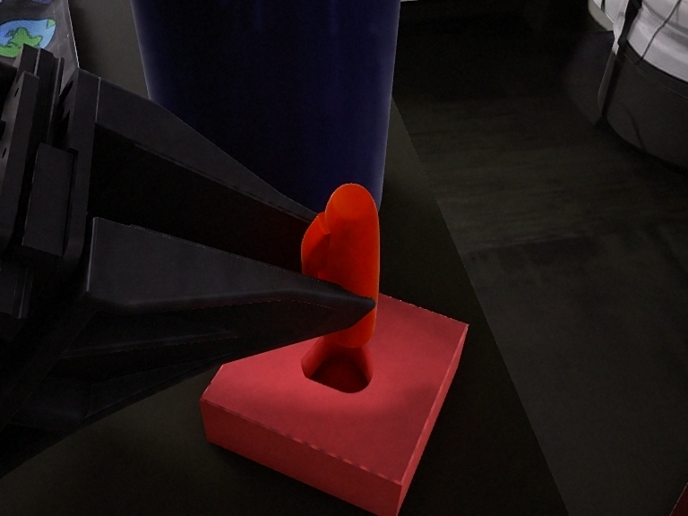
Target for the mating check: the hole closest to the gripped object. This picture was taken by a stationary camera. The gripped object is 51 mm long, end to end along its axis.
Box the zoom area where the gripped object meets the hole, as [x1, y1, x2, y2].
[190, 210, 490, 510]
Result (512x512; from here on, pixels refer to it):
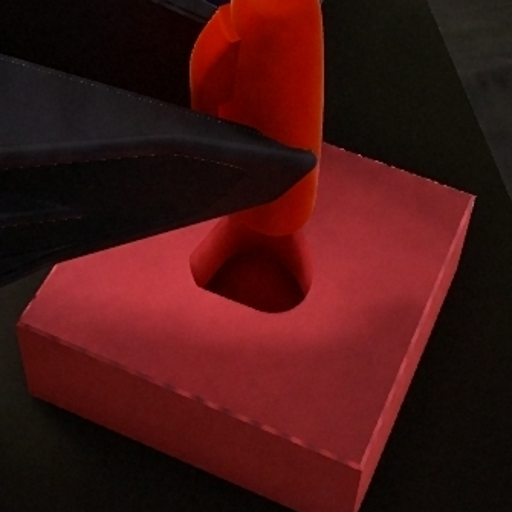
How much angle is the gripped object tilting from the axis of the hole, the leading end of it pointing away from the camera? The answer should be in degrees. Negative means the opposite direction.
4
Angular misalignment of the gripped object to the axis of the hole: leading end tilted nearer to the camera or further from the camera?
Further
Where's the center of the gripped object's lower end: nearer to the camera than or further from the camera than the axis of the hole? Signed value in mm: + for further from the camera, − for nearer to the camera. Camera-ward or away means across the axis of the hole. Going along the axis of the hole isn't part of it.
0
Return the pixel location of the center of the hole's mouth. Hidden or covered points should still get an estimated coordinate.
[257, 257]
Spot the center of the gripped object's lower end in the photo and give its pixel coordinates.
[260, 183]
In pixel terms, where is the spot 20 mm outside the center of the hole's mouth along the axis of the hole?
[260, 192]
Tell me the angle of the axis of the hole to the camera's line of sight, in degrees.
35°
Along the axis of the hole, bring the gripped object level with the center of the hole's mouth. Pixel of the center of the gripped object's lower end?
[256, 257]
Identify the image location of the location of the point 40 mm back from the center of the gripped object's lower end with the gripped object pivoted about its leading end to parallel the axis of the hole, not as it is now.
[269, 18]
